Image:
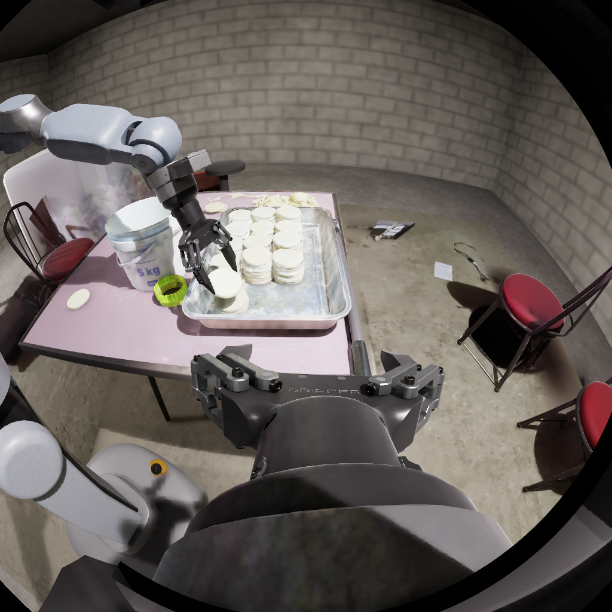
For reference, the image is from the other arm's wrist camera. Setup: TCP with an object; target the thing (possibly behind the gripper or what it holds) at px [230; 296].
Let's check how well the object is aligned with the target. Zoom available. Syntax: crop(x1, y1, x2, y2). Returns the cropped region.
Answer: crop(170, 240, 270, 340)
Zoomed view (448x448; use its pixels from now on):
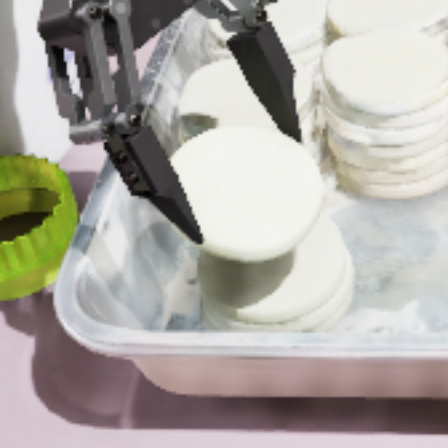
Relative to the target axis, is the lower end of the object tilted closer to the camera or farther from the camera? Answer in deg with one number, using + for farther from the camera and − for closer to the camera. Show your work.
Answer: If it were straight, the object would be seen about 52° from end-on
It's seen about 43° from end-on
Its top leans 52 - 43 = 9° closer to the camera, so its lower end points farther from the camera
Final answer: +9
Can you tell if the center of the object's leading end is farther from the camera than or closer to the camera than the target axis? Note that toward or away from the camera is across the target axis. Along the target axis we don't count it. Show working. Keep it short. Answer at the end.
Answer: Lower end at (243, 197), target at (270, 253)
Gap along the axis ≈ 41.1 mm
Pushed straight on, it lands at (256, 265)
Its miss has a component of 9.1 px closer to the camera
Scale that way ≈ 1.41 px/mm
Offset = 9.1 / 1.41 = 6.5 mm
Final answer: Closer
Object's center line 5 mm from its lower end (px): (243, 189)
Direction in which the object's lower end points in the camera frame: [-0.23, 0.62, 0.75]
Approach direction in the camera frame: [-0.04, 0.72, 0.70]
